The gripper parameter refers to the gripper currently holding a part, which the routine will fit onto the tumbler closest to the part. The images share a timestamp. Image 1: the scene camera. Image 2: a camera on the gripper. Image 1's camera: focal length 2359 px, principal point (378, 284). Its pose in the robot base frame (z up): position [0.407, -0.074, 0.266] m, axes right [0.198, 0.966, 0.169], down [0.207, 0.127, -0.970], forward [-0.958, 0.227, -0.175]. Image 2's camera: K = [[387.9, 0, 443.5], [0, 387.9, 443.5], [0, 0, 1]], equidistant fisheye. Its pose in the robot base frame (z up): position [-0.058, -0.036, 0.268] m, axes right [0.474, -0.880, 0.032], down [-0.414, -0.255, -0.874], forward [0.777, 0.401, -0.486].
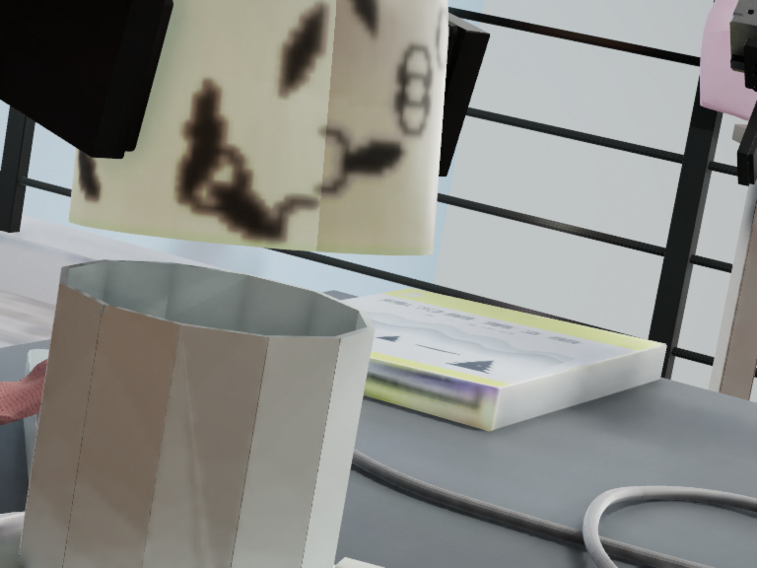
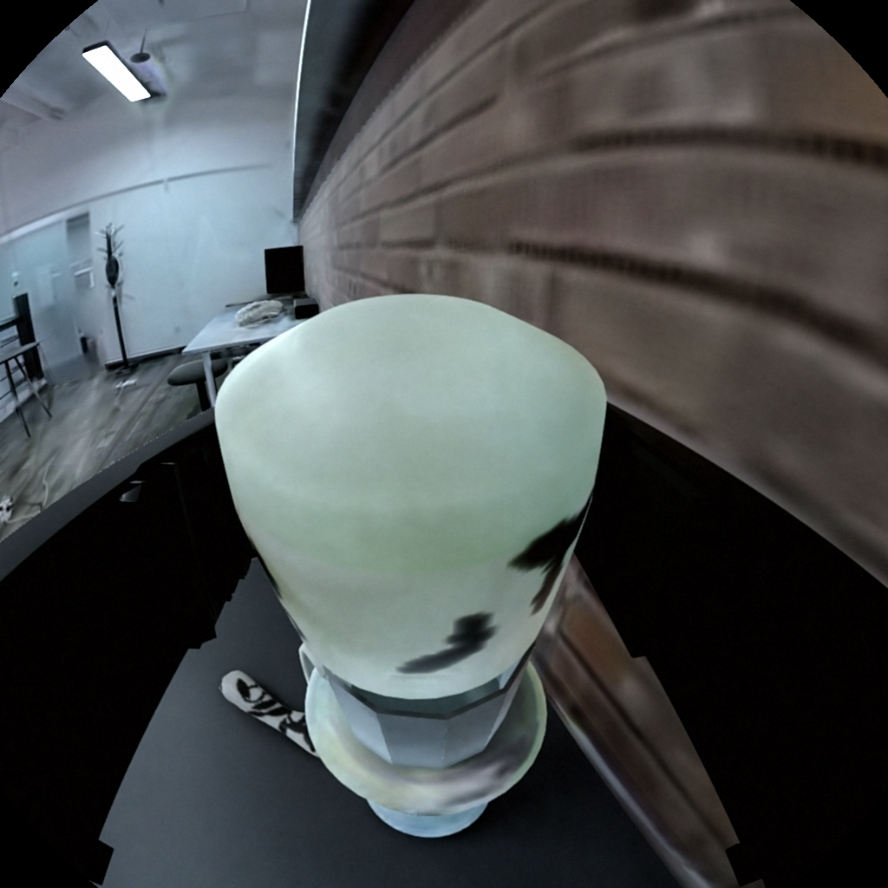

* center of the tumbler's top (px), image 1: (217, 297)
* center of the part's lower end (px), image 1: (251, 236)
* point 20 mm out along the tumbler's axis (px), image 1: (234, 189)
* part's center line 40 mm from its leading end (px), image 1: (271, 12)
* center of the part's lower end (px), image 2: (417, 570)
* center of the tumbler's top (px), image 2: (423, 616)
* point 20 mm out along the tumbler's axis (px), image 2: (423, 564)
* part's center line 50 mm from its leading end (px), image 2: (410, 385)
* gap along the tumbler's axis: 12.6 mm
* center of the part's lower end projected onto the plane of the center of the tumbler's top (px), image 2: (418, 601)
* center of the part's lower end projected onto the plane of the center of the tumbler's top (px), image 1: (240, 304)
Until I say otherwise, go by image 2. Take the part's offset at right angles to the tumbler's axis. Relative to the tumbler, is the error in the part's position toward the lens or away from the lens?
Away from the lens
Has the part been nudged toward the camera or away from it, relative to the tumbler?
Away from it
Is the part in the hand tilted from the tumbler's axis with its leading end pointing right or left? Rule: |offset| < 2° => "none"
none
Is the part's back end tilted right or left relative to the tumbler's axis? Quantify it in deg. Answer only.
left, 1°
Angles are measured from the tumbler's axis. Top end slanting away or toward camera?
toward
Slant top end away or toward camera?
away
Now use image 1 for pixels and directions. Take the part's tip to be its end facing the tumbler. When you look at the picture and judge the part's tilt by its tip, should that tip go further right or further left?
The tip should go further left.
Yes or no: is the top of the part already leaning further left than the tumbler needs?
yes
